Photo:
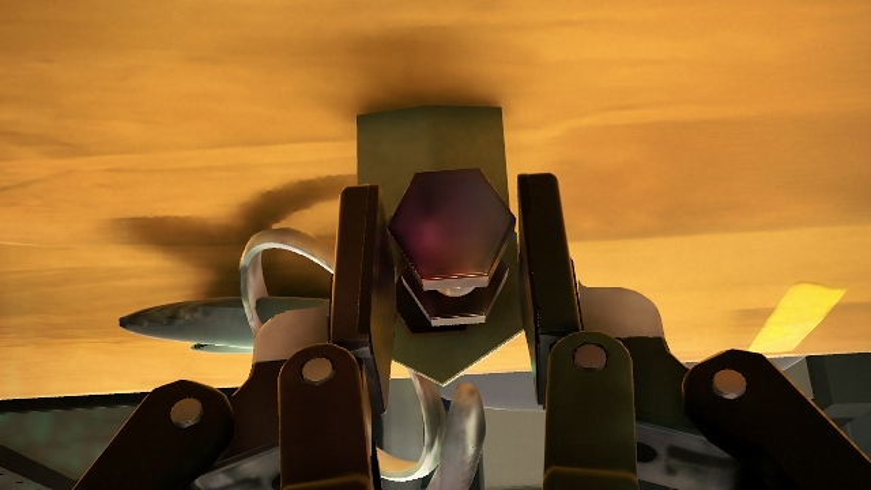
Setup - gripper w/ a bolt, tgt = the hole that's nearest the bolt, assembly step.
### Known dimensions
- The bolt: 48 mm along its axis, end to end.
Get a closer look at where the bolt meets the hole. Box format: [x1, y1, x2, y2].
[290, 160, 530, 400]
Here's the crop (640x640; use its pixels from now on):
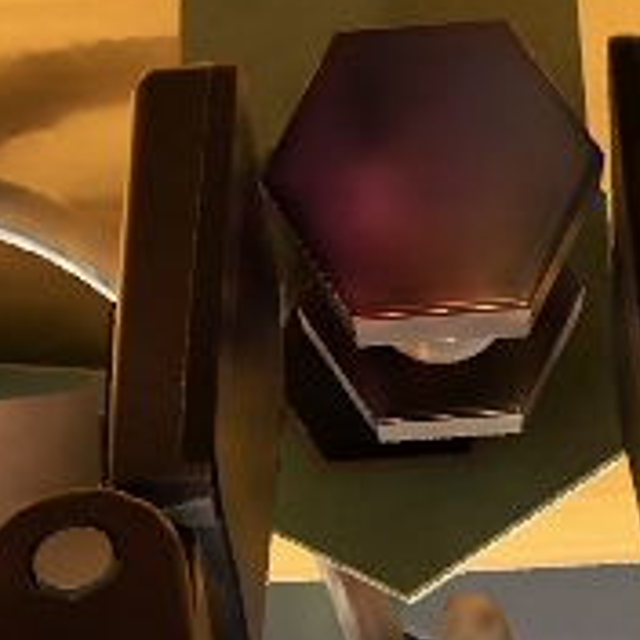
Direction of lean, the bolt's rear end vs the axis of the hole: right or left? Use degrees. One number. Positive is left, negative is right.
0
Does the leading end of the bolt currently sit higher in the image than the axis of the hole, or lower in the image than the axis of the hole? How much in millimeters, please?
0.8 mm higher
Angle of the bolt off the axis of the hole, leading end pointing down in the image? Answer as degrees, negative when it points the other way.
6
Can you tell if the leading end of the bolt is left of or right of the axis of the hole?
right
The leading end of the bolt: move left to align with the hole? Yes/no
yes
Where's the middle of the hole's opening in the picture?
(390, 336)
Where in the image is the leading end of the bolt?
(442, 322)
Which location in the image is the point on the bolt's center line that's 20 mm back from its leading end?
(438, 265)
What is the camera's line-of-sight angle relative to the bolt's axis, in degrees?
12
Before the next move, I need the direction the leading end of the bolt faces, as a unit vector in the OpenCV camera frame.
[0.04, 0.25, 0.97]
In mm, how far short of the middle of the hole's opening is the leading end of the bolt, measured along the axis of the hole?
Hard to tell when looking along the axis: probably 0 to 6 mm. A look from the side would settle it.
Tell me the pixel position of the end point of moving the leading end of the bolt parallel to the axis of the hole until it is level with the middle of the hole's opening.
(443, 326)
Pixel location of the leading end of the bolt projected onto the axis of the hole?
(389, 331)
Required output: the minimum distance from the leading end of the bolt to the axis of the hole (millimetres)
4.5
